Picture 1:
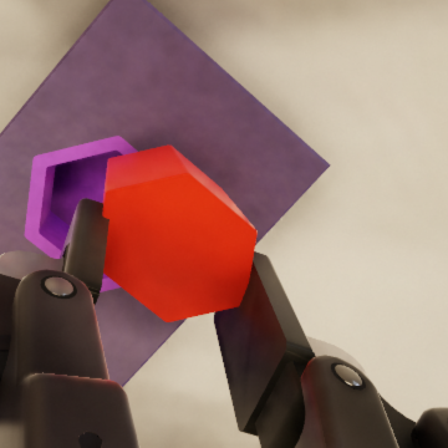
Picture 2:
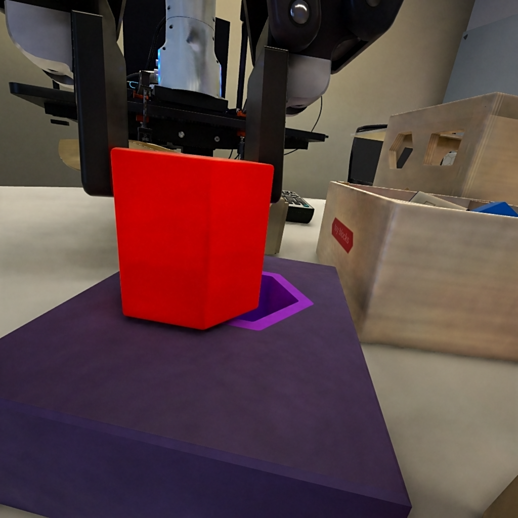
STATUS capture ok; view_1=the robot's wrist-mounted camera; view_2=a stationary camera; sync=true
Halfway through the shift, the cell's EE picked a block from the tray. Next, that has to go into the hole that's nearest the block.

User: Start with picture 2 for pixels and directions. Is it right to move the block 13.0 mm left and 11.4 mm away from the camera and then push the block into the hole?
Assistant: Not yet. That move goes the wrong way. Move the block 13.0 mm right and 11.4 mm away from the camera. Then push it straight in.
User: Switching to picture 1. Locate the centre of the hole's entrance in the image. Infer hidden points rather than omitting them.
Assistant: [107, 216]
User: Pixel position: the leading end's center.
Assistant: [161, 202]
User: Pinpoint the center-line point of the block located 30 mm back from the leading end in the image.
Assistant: [172, 236]
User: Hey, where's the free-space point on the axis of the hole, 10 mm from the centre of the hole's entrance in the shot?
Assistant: [106, 227]
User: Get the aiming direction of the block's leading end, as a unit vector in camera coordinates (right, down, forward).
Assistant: [-0.04, -0.17, 0.98]
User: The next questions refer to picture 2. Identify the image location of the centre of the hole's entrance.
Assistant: [230, 289]
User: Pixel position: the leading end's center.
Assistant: [188, 296]
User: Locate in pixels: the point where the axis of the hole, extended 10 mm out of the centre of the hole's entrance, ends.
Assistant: [232, 262]
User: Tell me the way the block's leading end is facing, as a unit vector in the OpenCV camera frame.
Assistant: [-0.10, 0.93, 0.34]
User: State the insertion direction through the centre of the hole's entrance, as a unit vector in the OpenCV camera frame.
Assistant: [-0.12, 0.94, 0.33]
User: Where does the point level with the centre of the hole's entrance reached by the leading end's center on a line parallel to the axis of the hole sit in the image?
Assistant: [188, 304]
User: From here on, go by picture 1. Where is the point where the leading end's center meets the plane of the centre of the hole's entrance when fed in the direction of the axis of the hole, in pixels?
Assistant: [161, 200]
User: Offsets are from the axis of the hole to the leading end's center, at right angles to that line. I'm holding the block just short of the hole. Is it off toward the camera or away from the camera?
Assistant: It's off toward the camera.
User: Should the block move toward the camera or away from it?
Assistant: away
